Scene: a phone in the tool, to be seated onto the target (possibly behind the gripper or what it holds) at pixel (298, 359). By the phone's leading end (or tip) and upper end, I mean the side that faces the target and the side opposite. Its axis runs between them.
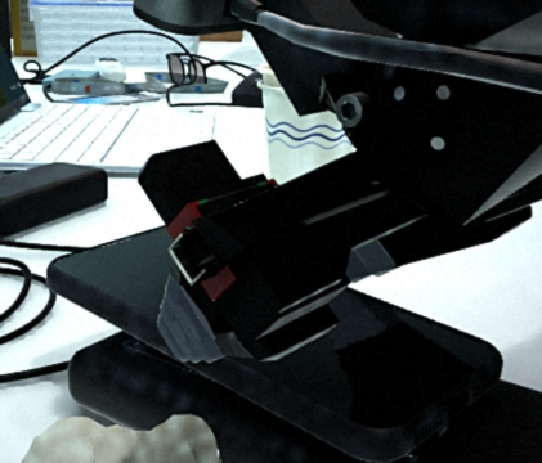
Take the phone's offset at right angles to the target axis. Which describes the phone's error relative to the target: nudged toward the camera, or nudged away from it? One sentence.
It's nudged away from the camera.

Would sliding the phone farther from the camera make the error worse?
Yes

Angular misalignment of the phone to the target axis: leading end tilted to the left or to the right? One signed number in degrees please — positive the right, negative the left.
-2

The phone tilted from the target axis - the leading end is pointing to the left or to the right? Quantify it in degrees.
2 degrees left

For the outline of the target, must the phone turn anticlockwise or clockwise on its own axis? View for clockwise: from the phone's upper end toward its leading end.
anticlockwise

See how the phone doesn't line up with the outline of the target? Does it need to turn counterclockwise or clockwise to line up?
counterclockwise

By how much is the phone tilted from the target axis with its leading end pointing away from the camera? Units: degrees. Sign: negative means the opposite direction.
+3
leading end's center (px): [253, 328]
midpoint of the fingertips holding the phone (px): [249, 311]
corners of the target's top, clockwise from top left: [116, 343], [221, 293], [493, 376], [414, 459]
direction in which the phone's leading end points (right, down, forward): [-0.05, 0.93, 0.35]
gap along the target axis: 0.71 cm
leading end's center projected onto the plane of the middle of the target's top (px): [252, 345]
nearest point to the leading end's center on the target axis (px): [299, 341]
